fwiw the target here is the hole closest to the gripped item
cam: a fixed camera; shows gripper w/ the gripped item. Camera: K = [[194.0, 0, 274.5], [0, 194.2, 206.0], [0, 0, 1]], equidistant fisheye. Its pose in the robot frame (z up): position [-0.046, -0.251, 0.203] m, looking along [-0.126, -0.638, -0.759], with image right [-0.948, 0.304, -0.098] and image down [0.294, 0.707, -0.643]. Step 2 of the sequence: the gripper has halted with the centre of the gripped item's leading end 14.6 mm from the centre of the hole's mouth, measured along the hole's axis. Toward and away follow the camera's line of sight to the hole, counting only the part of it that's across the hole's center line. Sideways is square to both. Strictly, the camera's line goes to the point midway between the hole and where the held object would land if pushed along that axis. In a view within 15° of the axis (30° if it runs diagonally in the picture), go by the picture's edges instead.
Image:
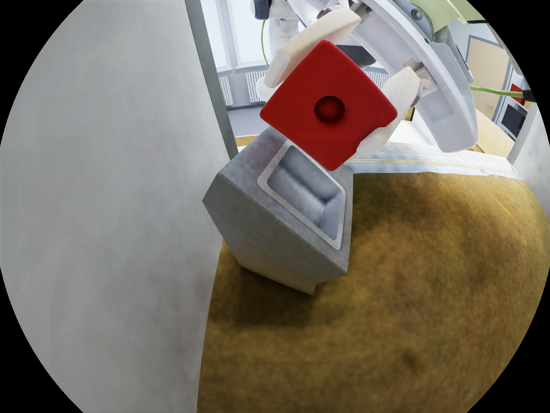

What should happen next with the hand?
Swing the gripped item's tail end 5.2° nearer to the camera, pivoting on its leading end. Twist it 7.9° clockwise, as seen from its tail end. Shift the gripped item 22.3 mm toward the bottom of the picture. Then slide it straight in.

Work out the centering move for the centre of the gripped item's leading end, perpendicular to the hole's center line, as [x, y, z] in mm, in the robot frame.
[-10.4, 14.8, -13.1]

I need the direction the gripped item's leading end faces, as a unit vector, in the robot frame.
[0.64, -0.20, -0.75]

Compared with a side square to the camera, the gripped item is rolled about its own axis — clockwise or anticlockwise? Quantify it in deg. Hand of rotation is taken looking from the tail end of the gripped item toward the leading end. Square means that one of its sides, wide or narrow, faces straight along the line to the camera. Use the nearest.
10.5° anticlockwise

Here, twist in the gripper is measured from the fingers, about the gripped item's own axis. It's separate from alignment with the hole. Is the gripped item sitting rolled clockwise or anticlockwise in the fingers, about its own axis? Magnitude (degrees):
8.4° anticlockwise

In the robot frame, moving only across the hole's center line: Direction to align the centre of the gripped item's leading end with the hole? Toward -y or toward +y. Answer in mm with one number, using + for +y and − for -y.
14.8

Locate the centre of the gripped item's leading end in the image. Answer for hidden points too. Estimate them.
(298, 131)

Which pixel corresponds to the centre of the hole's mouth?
(312, 187)

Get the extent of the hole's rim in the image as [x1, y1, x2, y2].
[264, 143, 342, 242]

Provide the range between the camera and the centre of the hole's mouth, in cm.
9.0 cm

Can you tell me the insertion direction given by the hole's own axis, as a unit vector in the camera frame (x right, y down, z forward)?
[-0.56, 0.47, 0.68]

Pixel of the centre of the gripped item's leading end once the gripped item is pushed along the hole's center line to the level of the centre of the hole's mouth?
(278, 152)

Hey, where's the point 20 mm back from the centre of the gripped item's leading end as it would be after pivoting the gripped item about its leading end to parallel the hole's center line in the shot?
(331, 97)
